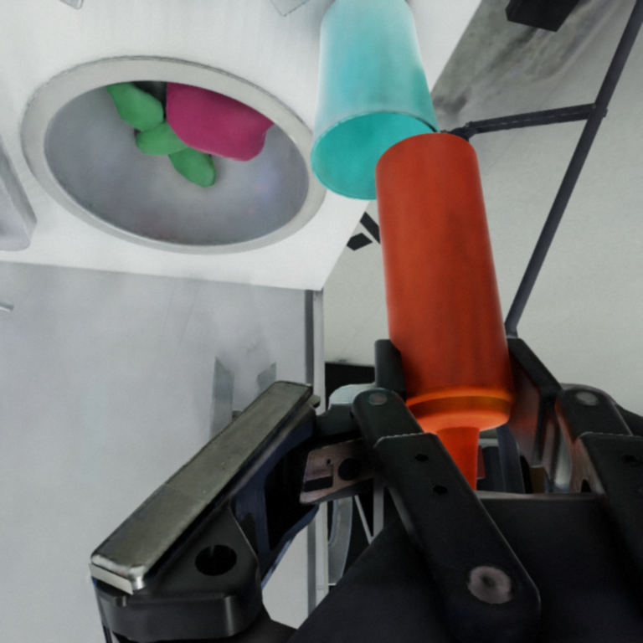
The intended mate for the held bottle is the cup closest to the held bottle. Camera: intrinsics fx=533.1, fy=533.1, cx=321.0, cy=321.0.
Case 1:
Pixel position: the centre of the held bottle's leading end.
(424, 166)

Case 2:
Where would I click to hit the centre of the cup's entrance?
(376, 161)

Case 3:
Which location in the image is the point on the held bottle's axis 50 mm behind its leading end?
(440, 293)

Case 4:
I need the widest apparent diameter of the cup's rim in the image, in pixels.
128 px

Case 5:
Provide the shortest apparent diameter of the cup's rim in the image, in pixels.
85 px

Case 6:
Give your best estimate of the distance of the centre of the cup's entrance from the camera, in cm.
20.4 cm

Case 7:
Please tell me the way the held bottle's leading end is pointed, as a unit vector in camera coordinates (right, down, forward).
[-0.02, -0.92, 0.39]

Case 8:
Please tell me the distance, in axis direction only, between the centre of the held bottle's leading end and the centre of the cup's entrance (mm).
5.8 mm

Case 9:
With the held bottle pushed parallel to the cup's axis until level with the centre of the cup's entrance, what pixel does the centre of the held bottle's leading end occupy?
(423, 153)

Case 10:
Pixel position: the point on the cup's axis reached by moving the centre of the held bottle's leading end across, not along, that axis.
(377, 173)
